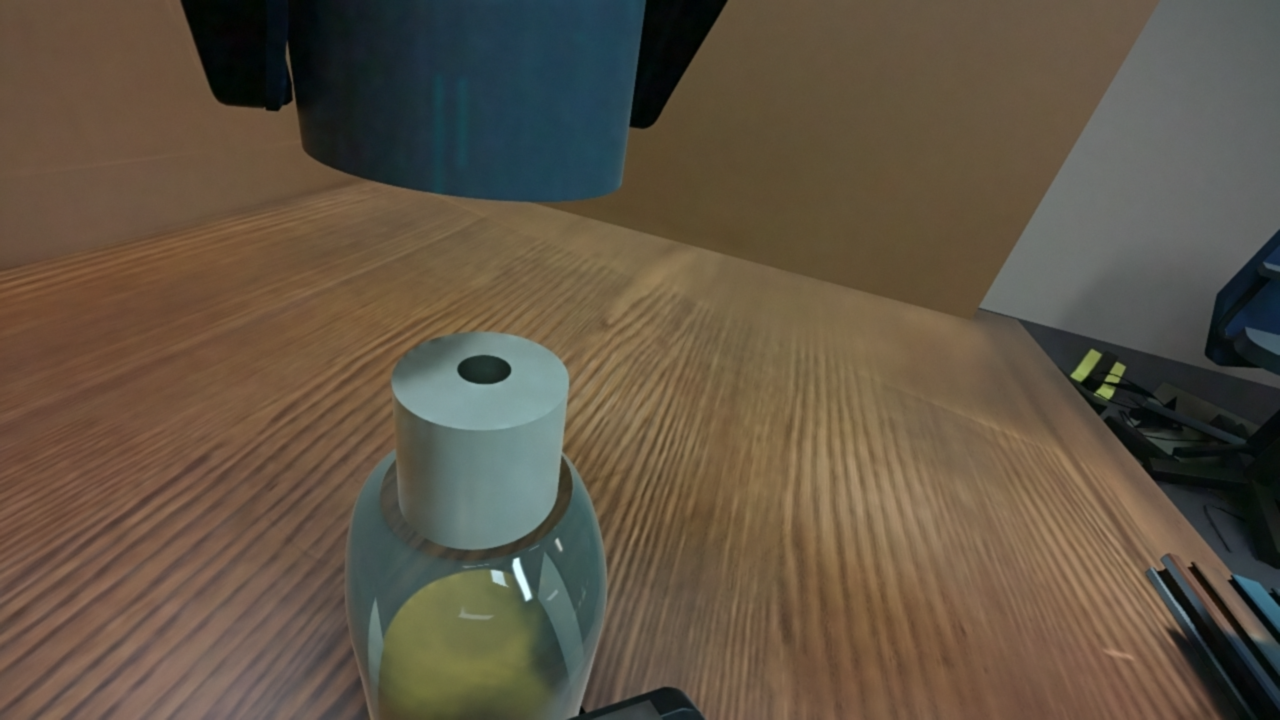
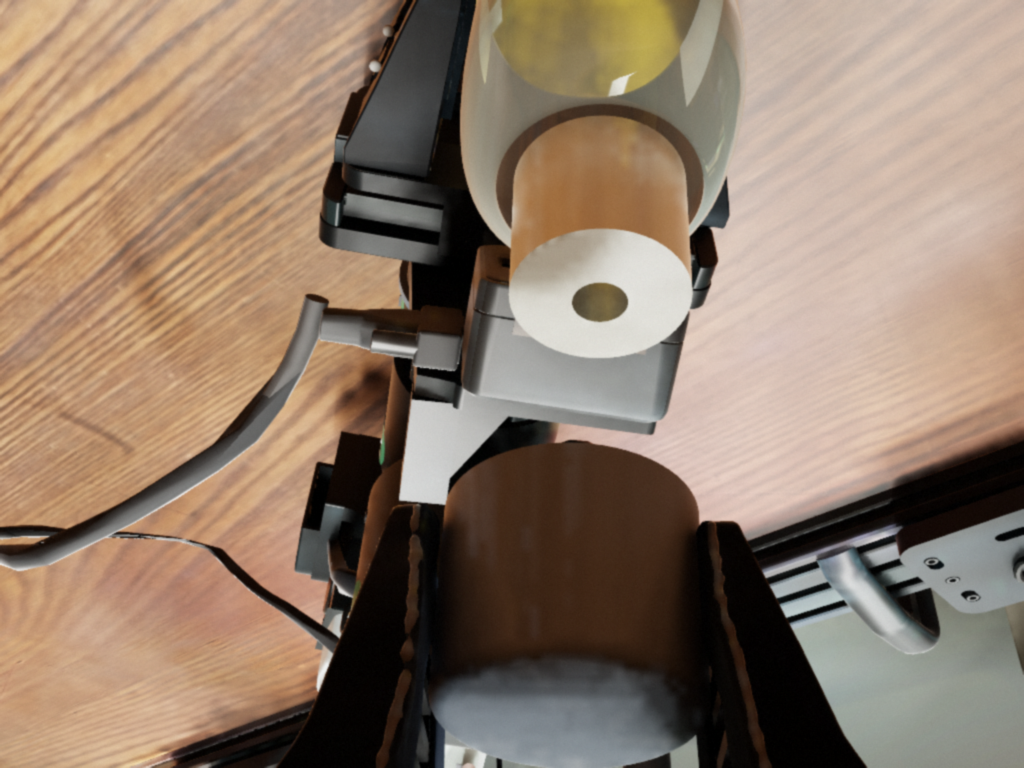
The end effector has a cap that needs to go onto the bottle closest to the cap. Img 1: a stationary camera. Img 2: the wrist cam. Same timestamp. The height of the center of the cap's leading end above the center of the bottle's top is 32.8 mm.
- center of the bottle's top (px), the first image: (484, 369)
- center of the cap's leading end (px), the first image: (476, 157)
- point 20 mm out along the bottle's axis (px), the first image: (487, 246)
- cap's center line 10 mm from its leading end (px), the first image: (477, 52)
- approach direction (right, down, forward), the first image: [-0.18, 0.83, 0.52]
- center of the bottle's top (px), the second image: (600, 302)
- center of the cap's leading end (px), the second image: (570, 520)
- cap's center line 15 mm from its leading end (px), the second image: (569, 627)
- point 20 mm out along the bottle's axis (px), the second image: (600, 412)
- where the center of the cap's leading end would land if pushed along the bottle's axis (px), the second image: (574, 330)
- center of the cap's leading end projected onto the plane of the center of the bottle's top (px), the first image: (473, 396)
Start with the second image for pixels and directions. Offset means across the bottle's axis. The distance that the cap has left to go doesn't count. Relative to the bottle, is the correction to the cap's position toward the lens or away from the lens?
Toward the lens
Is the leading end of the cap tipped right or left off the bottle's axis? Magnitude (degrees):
0.2° left
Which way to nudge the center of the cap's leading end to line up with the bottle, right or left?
right
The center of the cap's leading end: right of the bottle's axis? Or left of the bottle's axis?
left
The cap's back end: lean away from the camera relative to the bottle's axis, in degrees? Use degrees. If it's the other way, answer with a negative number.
-1.3
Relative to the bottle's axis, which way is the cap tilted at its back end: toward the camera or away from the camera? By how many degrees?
1.3° toward
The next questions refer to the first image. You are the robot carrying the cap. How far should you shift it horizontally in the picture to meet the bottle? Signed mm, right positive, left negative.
+1.5 mm
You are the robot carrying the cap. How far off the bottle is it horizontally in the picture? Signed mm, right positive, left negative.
-1.5 mm
